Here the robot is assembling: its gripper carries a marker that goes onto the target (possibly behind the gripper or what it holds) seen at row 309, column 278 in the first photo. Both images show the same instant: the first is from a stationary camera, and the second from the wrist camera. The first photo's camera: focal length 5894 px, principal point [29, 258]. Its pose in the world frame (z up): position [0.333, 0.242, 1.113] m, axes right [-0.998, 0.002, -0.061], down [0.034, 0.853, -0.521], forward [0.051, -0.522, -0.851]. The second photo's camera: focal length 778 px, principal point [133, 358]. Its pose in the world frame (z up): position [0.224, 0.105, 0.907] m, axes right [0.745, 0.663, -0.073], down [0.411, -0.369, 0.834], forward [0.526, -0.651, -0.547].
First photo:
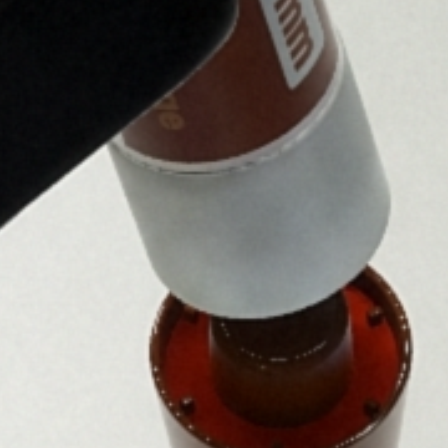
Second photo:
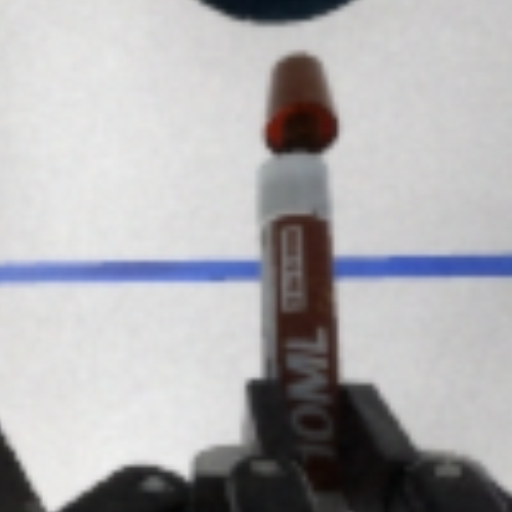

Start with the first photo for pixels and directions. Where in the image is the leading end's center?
[269, 222]
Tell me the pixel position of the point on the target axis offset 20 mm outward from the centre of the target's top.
[271, 159]
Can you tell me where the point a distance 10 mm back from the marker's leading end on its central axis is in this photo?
[237, 131]
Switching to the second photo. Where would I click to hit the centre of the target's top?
[301, 147]
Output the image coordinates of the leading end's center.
[292, 172]
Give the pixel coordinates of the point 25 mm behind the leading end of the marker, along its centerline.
[296, 262]
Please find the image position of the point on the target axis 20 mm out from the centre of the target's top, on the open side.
[305, 205]
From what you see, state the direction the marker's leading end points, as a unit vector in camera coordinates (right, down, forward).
[0.03, -0.94, 0.33]
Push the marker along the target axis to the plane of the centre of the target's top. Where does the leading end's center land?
[291, 156]
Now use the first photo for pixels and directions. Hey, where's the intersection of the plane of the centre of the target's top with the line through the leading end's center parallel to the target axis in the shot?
[271, 266]
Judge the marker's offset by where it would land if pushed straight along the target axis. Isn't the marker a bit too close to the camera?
No
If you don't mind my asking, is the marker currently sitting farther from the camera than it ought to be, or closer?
farther
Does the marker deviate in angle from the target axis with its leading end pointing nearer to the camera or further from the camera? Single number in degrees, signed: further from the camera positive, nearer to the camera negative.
-9
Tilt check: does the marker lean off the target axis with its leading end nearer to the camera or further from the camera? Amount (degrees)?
Nearer, 9°
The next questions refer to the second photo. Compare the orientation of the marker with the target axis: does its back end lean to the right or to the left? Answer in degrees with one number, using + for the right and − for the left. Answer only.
-1
